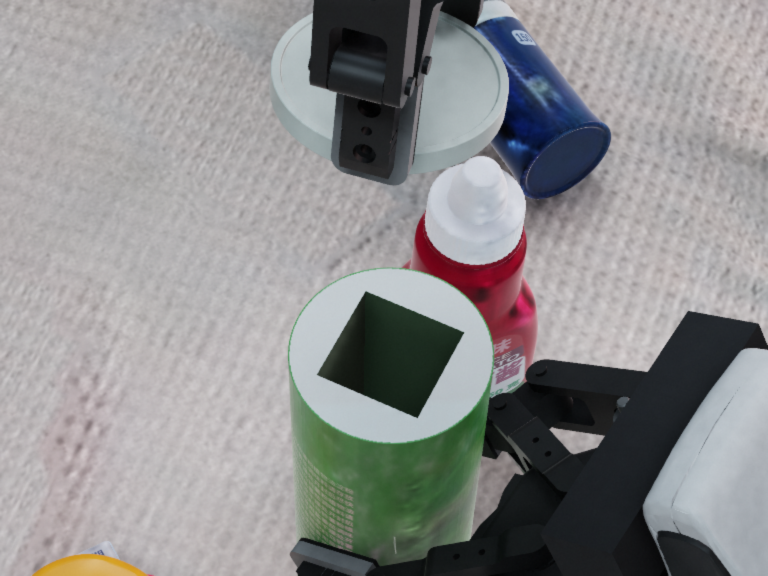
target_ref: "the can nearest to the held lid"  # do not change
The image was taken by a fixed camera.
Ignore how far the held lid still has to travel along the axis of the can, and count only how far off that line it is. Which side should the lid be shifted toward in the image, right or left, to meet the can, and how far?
Right, 5 mm
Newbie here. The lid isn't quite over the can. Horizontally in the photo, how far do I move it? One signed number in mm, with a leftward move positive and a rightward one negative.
-5 mm
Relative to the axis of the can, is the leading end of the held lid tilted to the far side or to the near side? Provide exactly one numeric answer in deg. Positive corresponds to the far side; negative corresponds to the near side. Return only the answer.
-11
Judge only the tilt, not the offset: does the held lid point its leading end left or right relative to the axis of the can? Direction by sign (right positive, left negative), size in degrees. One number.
-3
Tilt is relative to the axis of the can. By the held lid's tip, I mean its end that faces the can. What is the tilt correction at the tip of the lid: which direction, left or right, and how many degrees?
Right, 3°
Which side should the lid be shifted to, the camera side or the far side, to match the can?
The camera side, 32 mm.
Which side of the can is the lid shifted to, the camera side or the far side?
The far side, 32 mm.
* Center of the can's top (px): (391, 352)
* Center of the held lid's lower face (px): (387, 94)
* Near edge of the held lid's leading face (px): (384, 174)
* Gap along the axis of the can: 92 mm
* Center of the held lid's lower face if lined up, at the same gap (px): (401, 182)
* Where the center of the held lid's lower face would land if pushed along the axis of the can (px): (379, 270)
